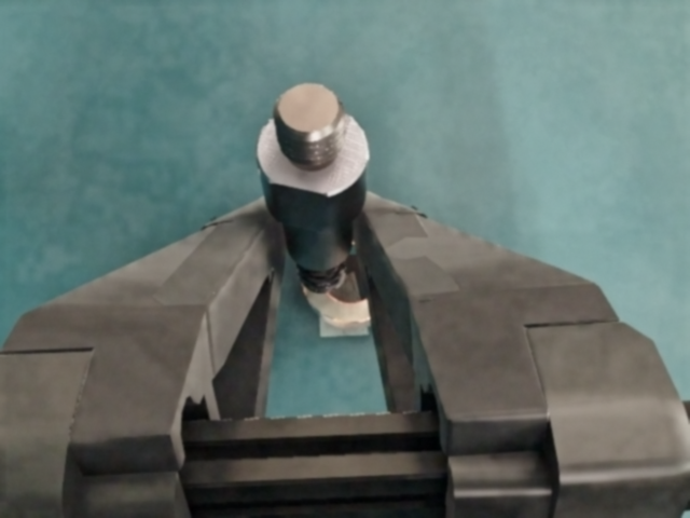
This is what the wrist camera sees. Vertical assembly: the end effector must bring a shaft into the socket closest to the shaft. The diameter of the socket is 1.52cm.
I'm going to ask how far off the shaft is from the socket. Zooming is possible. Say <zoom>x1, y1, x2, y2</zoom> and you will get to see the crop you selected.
<zoom>210, 180, 390, 360</zoom>
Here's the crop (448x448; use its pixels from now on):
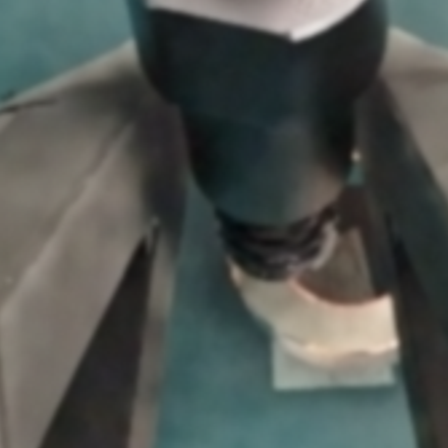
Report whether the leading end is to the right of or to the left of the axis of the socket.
left
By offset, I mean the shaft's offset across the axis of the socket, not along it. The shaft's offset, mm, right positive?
-6.8 mm
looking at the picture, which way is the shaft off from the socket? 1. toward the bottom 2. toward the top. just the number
1
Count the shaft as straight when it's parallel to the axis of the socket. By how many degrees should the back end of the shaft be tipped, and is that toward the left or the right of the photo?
2°, toward the left.
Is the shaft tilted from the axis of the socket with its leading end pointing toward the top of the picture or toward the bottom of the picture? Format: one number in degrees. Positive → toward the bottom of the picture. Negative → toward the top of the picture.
10
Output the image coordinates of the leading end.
[279, 234]
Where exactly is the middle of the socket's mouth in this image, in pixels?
[349, 231]
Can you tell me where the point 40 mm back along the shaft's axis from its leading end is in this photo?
[263, 30]
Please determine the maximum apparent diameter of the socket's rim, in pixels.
153 px
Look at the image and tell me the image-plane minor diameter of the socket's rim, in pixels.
147 px
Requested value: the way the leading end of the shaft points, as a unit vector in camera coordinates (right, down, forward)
[0.00, 0.42, 0.91]
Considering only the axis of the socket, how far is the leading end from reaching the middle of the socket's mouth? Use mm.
Unclear from nearly end-on: about 0 to 13 mm. A side view would help.
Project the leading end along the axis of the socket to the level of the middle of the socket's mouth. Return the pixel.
[282, 242]
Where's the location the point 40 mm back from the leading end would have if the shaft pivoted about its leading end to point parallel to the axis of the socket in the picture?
[240, 108]
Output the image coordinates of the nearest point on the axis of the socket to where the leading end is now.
[348, 222]
